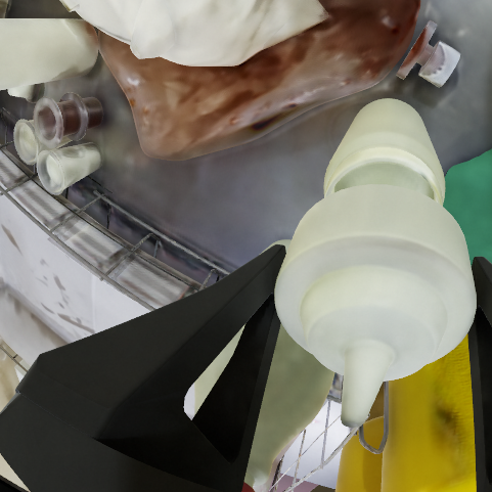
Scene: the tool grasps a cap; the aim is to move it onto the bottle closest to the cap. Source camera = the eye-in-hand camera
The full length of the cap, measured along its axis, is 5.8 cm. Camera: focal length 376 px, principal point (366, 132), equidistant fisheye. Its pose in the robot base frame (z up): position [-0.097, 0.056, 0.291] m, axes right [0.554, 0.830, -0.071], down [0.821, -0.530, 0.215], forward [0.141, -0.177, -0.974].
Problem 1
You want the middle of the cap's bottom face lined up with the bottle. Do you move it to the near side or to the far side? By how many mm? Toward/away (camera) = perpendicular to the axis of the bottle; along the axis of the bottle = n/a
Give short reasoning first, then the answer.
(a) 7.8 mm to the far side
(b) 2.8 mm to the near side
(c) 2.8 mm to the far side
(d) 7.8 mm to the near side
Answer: Leading end at (378, 261), bottle at (382, 215)
Gap along the axis ≈ 39.8 mm
Pushed straight on, it lands at (382, 209)
Its miss has a component of 6.2 px to the near side
Scale that way ≈ 2.24 px/mm
Offset = 6.2 / 2.24 = 2.8 mm
=> c
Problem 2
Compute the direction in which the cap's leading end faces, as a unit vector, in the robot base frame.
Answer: [-0.09, 0.08, -0.99]
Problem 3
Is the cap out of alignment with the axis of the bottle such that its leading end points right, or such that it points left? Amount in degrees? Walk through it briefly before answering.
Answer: Leading end at (378, 261)
50 mm back along its center line: (364, 404)
If it were straight, that would be at (368, 389)
The difference has a component of 2.1 px left
At about 4.99 px/mm, that's 2.1 / 4.99 = 0.4 mm
Its back end leans asin(0.4 / 50) = 0° that way
=> 0°
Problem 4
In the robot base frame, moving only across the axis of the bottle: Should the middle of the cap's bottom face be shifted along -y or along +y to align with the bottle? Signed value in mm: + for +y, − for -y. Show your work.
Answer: Move right ≈ 0.1 mm, along [0.60, 0.80, 0.00]
Move to the far side ≈ 2.8 mm, along [0.80, -0.60, 0.00]
y: 0.1 × 0.8 + 2.8 × -0.6 = -1.6 mm
=> -1.6
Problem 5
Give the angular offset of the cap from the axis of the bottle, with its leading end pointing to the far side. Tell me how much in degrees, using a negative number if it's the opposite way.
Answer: -7
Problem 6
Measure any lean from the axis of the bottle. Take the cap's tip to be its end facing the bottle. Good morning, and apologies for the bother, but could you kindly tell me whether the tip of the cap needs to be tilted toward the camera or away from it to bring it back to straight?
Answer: Away
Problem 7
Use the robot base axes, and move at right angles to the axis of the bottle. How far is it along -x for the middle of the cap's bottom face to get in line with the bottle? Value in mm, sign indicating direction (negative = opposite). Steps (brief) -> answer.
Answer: Move right ≈ 0.1 mm, along [0.60, 0.80, 0.00]
Move to the far side ≈ 2.8 mm, along [0.80, -0.60, 0.00]
x: 0.1 × 0.6 + 2.8 × 0.8 = 2.3 mm
=> -2.3
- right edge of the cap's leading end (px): (466, 266)
